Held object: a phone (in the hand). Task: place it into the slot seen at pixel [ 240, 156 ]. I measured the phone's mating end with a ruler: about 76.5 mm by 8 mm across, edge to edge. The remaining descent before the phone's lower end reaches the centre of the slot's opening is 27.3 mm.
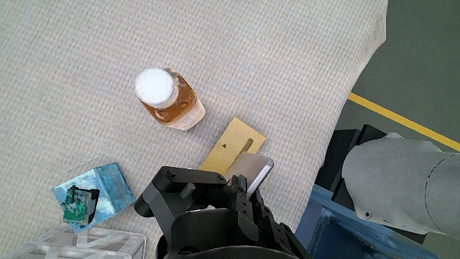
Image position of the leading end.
(230, 170)
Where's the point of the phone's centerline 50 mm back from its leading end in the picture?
(233, 174)
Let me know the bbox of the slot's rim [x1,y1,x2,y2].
[226, 137, 254, 176]
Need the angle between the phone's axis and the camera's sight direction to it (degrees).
9 degrees
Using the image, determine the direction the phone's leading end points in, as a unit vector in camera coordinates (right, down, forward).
[-0.08, 0.08, 0.99]
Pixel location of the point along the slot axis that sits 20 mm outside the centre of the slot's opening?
(241, 157)
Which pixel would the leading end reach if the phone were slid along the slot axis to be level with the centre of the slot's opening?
(230, 167)
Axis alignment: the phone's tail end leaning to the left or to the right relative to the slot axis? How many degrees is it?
right, 1 degree
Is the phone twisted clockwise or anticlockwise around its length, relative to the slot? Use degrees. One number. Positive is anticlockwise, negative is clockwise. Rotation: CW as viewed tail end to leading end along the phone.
-4
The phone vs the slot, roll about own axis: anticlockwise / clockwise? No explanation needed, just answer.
clockwise
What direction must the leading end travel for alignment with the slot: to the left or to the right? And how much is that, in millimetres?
right, 19.2 mm
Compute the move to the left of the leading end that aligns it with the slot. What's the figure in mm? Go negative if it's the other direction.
-19.2
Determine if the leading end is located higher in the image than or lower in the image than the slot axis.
lower
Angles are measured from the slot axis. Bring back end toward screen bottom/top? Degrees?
Toward screen bottom, 3°
